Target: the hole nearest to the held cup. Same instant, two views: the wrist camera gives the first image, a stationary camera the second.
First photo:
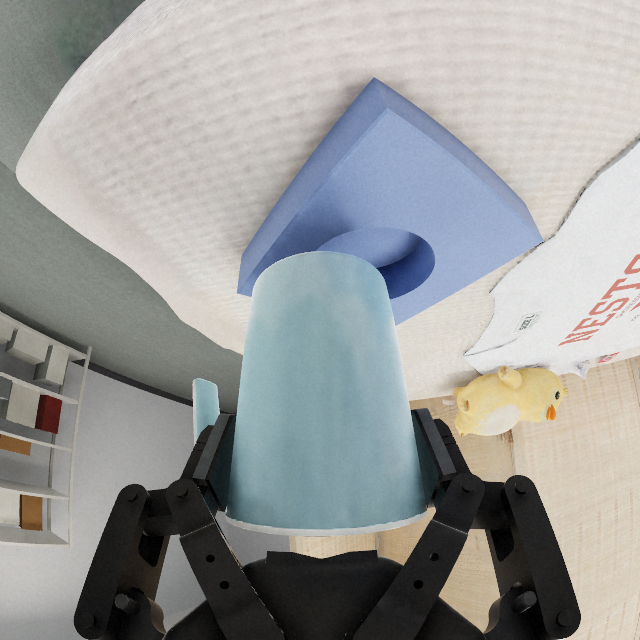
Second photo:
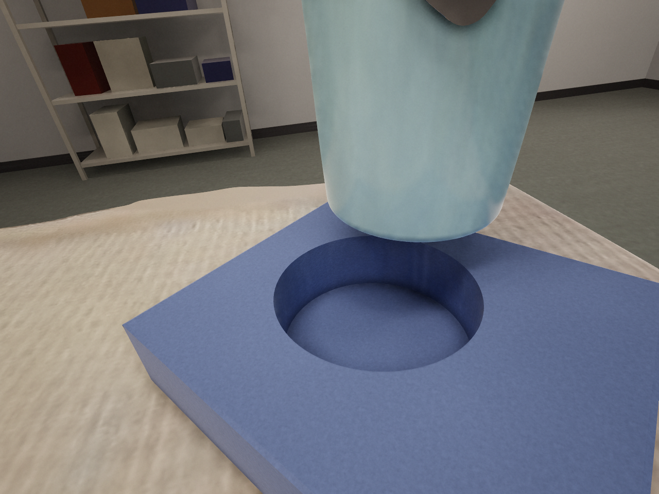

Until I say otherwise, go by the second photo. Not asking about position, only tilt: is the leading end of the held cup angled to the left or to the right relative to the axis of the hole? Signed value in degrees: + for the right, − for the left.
-1.1
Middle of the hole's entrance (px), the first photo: (371, 271)
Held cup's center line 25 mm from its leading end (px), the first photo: (320, 335)
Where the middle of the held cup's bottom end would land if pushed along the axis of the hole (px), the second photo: (407, 244)
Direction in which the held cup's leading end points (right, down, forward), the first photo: [-0.03, -0.89, 0.46]
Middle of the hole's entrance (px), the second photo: (374, 287)
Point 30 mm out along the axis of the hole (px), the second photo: (373, 215)

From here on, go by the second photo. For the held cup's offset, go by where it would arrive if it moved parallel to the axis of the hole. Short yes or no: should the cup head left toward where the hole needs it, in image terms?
Yes

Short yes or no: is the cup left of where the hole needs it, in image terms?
No
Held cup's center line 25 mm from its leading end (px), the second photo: (414, 140)
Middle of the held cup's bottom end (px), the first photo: (319, 289)
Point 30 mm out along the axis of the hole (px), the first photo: (376, 318)

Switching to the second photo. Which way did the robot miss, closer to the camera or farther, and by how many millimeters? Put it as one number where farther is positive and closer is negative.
+30.1 mm

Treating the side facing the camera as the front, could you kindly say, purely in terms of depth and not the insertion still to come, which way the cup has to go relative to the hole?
Toward the front
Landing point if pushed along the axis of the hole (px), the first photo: (318, 257)
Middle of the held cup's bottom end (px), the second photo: (409, 202)

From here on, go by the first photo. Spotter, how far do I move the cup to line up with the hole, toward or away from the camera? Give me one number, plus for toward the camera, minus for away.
-16.6 mm

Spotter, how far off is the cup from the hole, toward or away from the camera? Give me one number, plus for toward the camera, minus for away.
+16.6 mm
